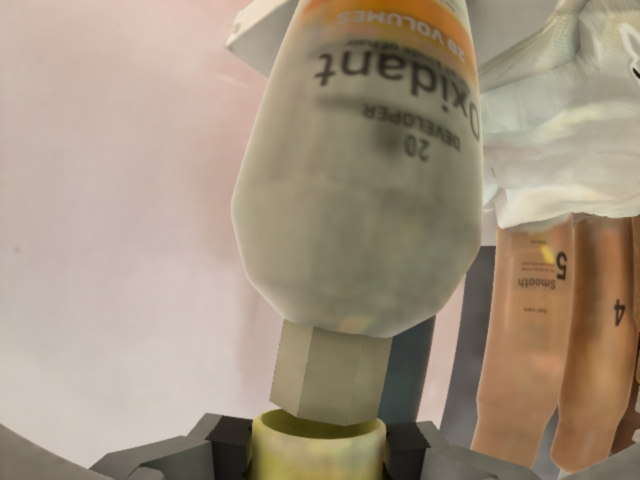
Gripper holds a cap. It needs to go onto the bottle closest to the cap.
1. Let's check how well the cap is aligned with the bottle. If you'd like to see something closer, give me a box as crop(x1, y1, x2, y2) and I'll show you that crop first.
crop(220, 290, 410, 480)
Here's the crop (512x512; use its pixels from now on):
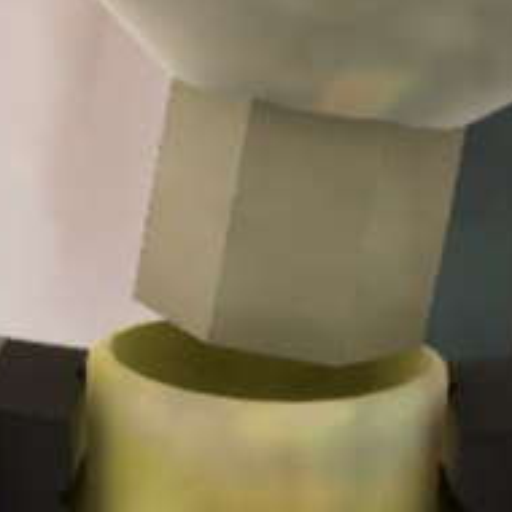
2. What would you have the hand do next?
Swing the cap's back end 8° to the left and 3° further from the camera, pivoting on its leading end. Move the cap 1.6 mm further from the camera. Then slide it straight on.
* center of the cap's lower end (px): (268, 351)
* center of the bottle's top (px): (279, 311)
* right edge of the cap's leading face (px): (447, 355)
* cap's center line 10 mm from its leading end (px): (263, 445)
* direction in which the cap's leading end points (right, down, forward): [0.05, -0.96, 0.28]
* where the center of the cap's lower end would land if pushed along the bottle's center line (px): (275, 316)
